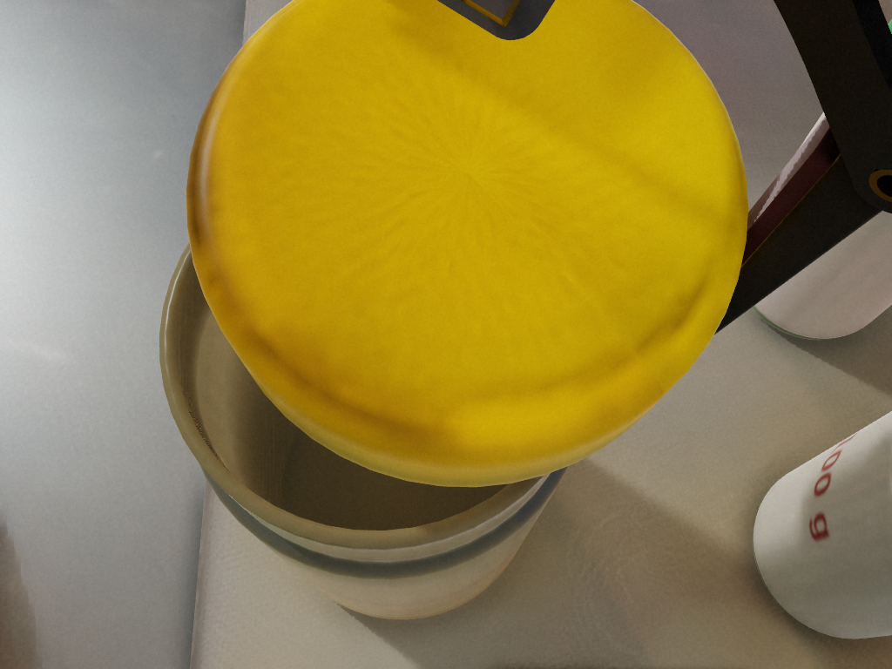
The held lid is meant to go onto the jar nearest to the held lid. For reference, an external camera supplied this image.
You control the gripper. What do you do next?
Tilt the held lid's back end 3° to the far side, pivoting on its bottom. Move the held lid 16.4 mm left and 10.8 mm to the near side. Then slide it straight on.

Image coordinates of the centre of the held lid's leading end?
(462, 241)

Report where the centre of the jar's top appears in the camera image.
(379, 325)

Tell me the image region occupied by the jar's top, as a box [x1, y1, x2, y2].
[159, 136, 595, 546]

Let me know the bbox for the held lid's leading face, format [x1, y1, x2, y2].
[215, 31, 707, 487]

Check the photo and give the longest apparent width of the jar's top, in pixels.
439

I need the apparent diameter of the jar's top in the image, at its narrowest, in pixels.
408

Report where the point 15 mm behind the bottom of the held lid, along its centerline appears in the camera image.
(466, 207)

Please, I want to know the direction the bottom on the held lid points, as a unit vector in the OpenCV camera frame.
[-0.03, 0.30, 0.95]

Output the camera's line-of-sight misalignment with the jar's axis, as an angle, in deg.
21

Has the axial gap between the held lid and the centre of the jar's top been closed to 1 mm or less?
no

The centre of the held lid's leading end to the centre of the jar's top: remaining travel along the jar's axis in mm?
14.1 mm

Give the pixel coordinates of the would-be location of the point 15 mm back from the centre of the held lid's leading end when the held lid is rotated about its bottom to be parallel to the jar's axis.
(465, 203)

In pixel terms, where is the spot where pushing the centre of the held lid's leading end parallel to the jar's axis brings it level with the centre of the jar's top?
(460, 272)
